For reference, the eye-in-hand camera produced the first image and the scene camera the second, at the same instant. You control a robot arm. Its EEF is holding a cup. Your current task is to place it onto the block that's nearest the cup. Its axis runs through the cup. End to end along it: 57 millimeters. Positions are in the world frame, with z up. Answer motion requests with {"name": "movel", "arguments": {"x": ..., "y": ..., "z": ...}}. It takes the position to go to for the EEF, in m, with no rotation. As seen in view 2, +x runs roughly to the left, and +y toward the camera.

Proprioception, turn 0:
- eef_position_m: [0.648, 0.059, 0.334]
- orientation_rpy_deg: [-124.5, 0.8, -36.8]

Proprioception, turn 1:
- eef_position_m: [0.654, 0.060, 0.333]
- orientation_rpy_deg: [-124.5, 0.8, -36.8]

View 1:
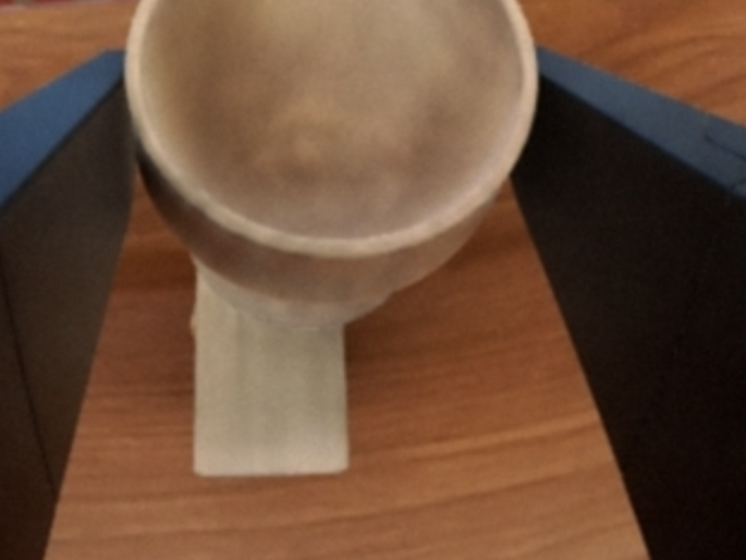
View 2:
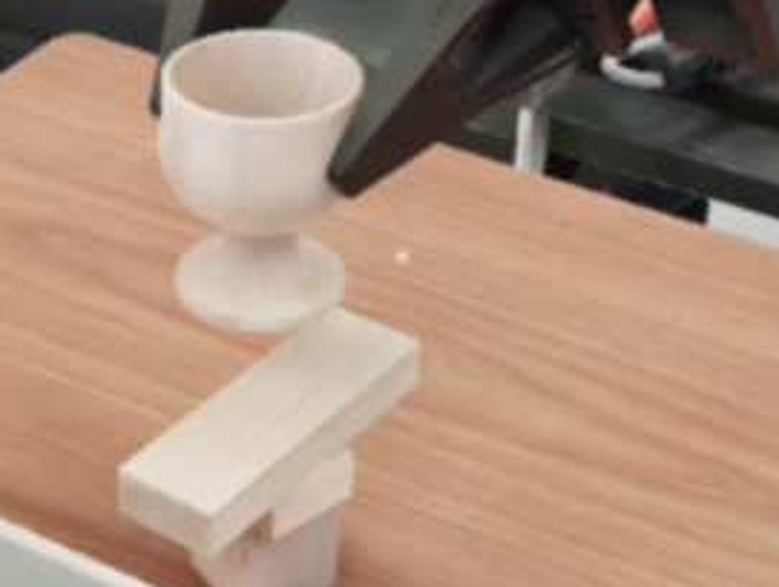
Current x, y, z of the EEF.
[0.654, 0.060, 0.333]
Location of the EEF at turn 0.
[0.648, 0.059, 0.334]
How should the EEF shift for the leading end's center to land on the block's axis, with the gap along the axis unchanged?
{"name": "movel", "arguments": {"x": 0.650, "y": 0.065, "z": 0.333}}
